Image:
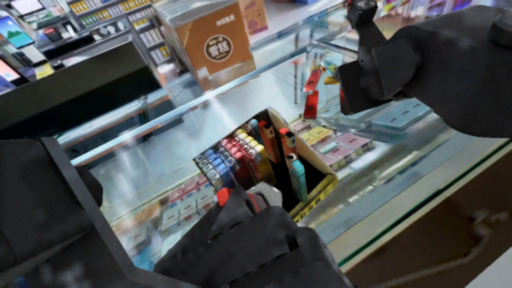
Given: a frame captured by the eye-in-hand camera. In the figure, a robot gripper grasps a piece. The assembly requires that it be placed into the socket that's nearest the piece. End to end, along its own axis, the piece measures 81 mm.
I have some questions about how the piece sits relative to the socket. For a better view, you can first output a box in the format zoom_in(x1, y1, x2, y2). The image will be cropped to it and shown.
zoom_in(220, 150, 320, 250)
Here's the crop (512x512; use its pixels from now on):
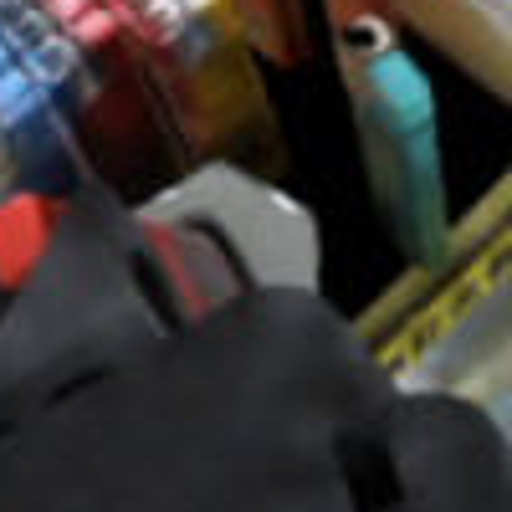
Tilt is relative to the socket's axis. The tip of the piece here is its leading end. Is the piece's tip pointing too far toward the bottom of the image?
Yes
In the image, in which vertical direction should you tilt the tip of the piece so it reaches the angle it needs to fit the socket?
Up
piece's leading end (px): (215, 289)
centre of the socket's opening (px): (216, 284)
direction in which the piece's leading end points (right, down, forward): [0.35, 0.30, 0.89]
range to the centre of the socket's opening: 22.7 cm
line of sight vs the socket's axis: 9.0°
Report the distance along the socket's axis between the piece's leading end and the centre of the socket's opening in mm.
Hard to tell when looking along the axis: about 0 to 19 mm. A side view would settle it.
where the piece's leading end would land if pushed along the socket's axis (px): (216, 285)
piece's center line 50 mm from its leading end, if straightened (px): (204, 341)
